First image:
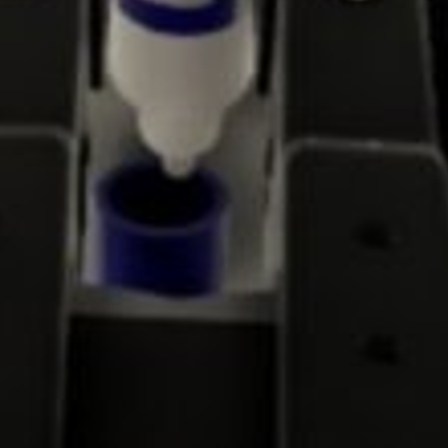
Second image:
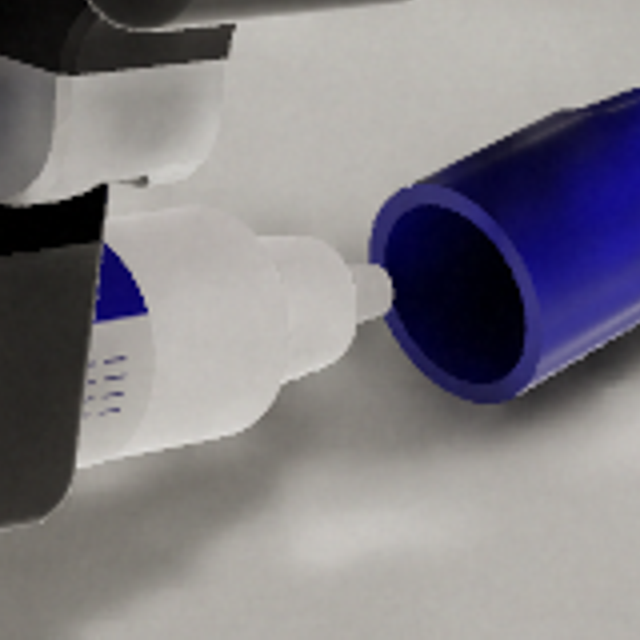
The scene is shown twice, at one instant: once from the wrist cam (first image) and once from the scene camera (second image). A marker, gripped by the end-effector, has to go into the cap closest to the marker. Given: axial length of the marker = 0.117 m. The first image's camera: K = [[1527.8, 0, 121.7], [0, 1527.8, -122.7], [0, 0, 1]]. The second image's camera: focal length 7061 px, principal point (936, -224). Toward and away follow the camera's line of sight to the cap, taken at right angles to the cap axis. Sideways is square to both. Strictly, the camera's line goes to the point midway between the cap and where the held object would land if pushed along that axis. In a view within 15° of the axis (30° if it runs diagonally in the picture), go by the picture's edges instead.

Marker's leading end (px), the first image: (178, 165)
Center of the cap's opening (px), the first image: (161, 195)
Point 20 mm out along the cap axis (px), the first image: (165, 67)
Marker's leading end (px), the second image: (374, 290)
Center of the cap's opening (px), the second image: (455, 294)
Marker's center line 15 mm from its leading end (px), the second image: (237, 315)
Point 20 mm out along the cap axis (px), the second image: (272, 394)
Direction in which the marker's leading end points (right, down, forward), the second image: [0.62, -0.07, 0.78]
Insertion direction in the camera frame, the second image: [0.64, -0.33, 0.70]
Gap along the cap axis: 6.6 mm
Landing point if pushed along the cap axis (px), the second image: (433, 258)
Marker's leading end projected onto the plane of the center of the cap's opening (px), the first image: (176, 207)
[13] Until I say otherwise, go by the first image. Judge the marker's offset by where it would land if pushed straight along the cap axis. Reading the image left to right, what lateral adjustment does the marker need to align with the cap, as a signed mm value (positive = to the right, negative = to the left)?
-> -2.0 mm
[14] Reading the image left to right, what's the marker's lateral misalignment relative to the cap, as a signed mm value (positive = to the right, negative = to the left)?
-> +2.0 mm
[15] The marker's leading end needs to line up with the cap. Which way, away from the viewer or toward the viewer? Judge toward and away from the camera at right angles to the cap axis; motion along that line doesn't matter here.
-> Away
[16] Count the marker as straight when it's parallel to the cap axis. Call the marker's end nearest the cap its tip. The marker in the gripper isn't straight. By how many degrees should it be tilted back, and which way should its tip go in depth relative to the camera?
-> 16°, tip toward the camera
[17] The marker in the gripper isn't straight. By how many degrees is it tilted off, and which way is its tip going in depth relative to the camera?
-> 16°, tip away from the camera
